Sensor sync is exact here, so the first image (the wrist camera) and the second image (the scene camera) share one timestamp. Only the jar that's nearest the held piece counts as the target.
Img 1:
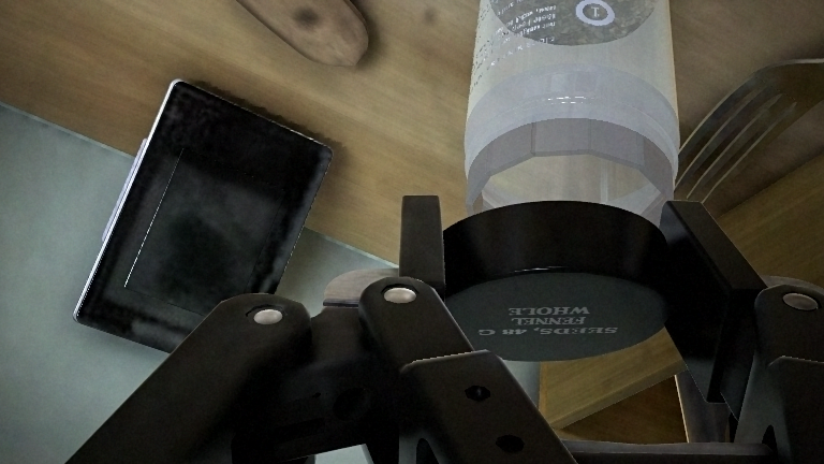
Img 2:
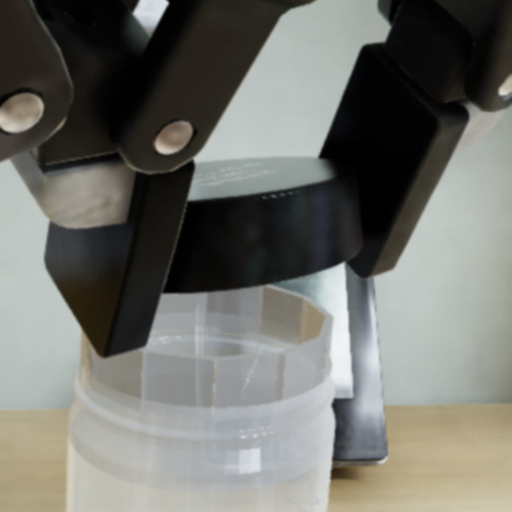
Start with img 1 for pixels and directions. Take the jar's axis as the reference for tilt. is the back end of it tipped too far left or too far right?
right

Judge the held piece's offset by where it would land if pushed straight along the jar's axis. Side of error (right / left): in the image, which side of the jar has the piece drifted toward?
Left

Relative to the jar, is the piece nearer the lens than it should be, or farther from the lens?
Farther

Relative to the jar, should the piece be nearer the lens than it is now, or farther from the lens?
Nearer

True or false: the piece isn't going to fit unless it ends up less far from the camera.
True

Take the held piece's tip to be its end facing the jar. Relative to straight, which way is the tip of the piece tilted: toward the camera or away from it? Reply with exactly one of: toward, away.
toward
